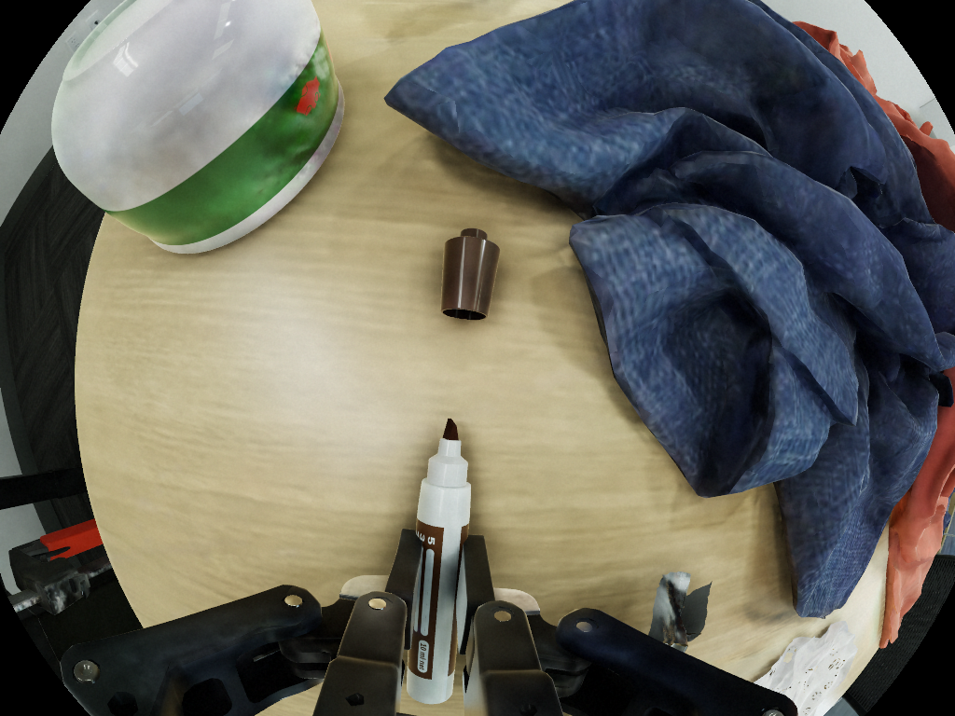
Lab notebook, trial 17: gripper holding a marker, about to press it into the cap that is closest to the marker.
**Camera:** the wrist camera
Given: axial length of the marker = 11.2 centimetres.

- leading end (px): (451, 418)
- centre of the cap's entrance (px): (464, 314)
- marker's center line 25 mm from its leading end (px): (444, 494)
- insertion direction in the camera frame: [0.11, -0.99, 0.11]
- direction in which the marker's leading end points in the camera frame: [0.10, -0.99, 0.12]
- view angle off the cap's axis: 77.4°
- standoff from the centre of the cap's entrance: 33.3 mm
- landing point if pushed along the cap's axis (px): (463, 315)
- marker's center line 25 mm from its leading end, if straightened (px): (444, 494)

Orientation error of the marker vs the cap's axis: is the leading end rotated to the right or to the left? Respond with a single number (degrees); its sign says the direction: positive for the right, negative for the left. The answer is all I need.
-0.5

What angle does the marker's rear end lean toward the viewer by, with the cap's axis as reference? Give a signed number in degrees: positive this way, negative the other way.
+0.8

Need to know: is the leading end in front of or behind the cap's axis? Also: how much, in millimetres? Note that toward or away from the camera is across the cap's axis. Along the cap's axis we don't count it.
2.0 mm behind

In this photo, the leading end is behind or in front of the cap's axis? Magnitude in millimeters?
2.0 mm behind
